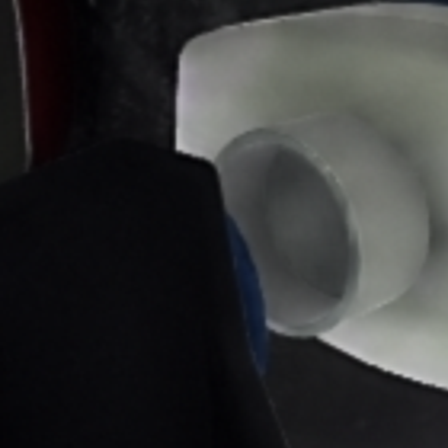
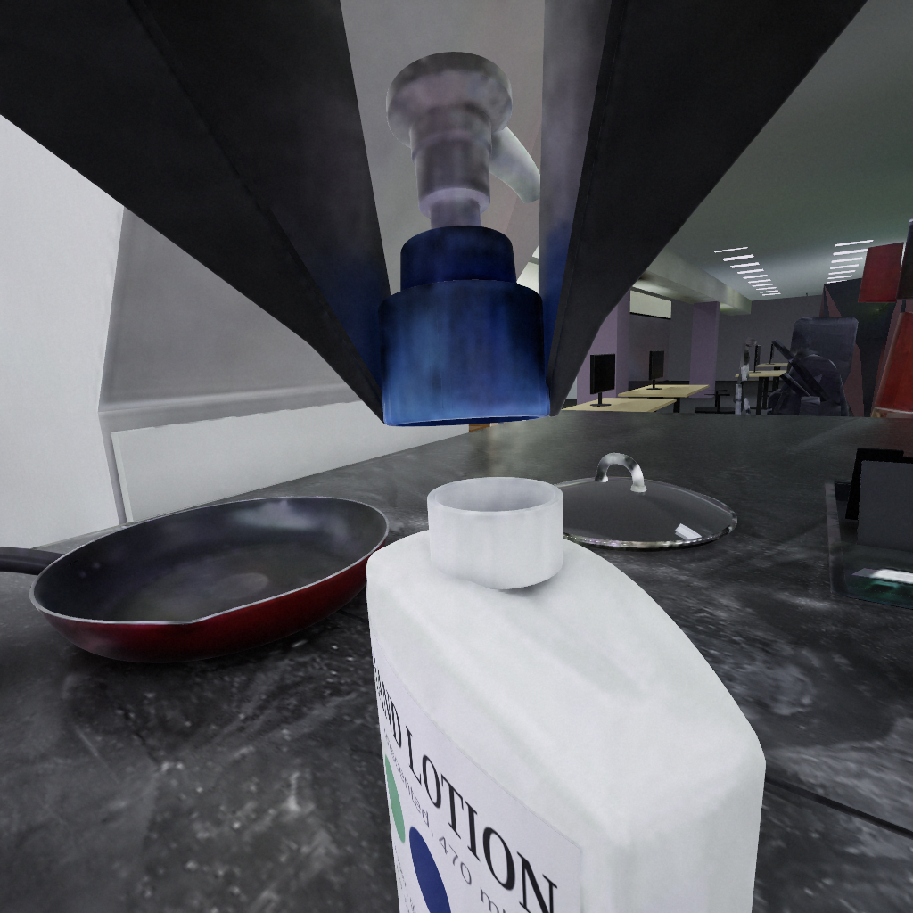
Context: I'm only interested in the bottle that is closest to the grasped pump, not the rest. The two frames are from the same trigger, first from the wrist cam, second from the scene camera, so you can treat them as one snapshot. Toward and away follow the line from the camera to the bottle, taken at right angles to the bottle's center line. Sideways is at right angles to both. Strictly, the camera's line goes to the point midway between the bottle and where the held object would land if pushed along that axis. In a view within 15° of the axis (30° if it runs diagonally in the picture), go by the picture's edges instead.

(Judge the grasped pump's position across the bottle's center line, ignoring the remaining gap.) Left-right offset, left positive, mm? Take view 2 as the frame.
5 mm

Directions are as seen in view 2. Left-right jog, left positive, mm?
-5 mm

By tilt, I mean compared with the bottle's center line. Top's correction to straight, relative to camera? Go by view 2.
10° toward the camera.

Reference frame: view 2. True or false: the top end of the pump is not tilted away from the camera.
False

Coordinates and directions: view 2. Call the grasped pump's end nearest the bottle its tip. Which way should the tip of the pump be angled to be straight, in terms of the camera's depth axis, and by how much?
Away from the camera, 10°

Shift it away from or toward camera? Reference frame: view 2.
Away

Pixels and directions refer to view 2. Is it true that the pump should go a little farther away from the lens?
Yes

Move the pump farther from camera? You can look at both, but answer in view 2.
Yes
